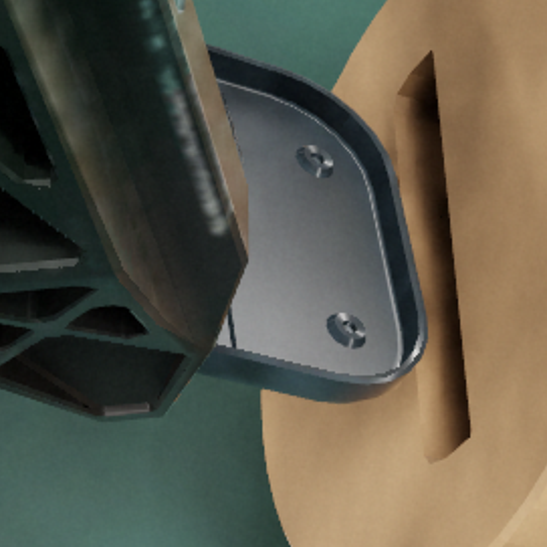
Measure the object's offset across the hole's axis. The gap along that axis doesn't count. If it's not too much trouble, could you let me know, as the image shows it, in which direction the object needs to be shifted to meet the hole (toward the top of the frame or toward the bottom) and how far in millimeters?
Toward the top of the frame, 1 mm
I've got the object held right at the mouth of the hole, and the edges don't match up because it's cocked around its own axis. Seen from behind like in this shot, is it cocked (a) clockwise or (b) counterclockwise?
b
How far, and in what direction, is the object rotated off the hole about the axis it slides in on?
10 degrees counterclockwise
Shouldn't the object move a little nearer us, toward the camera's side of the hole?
Yes
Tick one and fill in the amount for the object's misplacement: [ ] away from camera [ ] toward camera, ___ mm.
Away from camera, 1 mm
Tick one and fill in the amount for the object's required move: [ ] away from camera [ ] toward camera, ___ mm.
Toward camera, 1 mm
